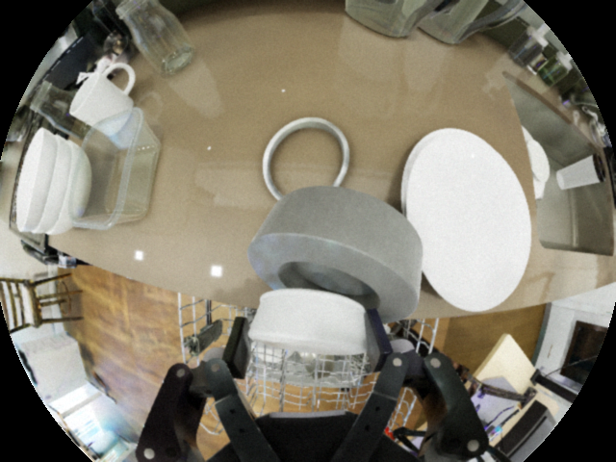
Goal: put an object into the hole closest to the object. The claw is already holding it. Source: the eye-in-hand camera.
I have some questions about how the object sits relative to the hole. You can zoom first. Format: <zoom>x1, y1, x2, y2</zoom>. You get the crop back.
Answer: <zoom>210, 200, 430, 420</zoom>
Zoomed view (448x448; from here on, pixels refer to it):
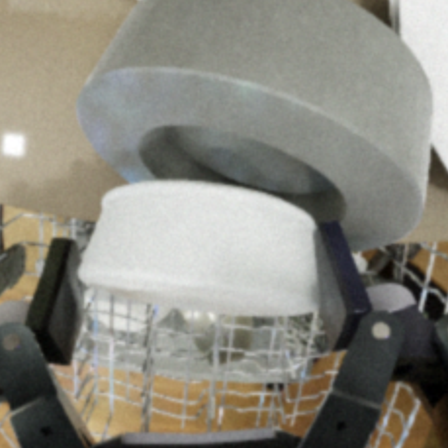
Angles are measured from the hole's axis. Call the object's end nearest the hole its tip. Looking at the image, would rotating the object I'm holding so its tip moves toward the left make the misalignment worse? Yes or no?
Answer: Yes
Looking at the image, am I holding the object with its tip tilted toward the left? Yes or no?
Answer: Yes
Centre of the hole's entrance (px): (238, 188)
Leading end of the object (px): (208, 216)
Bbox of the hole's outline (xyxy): [137, 125, 346, 231]
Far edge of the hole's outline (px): (225, 217)
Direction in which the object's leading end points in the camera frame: [0.13, -0.79, 0.59]
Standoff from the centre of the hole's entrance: 13 mm
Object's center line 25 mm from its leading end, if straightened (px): (179, 287)
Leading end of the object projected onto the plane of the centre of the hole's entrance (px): (222, 182)
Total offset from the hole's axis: 6 mm
